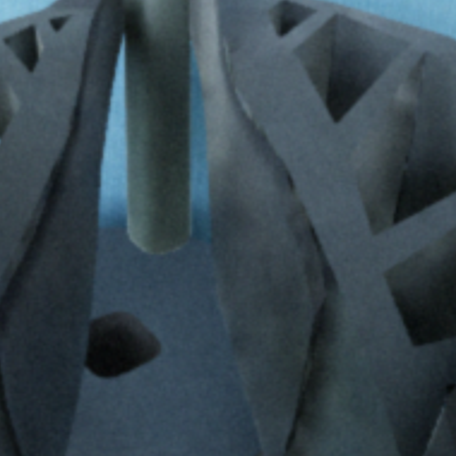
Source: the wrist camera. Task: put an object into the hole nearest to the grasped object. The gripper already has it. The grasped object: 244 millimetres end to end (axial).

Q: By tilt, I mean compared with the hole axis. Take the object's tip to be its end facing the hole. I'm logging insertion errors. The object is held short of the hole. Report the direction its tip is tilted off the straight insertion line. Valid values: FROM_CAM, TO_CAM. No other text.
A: TO_CAM

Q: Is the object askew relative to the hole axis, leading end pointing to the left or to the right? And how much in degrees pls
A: 0.3° right

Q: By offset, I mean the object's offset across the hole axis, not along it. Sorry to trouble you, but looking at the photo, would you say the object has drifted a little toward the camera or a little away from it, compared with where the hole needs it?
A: toward

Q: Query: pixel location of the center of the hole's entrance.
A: (113, 343)

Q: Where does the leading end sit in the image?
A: (159, 243)

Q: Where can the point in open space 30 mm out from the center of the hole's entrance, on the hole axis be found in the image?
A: (106, 181)

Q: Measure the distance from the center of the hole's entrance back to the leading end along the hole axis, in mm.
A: 22.4

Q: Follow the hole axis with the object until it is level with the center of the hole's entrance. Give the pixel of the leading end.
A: (159, 358)
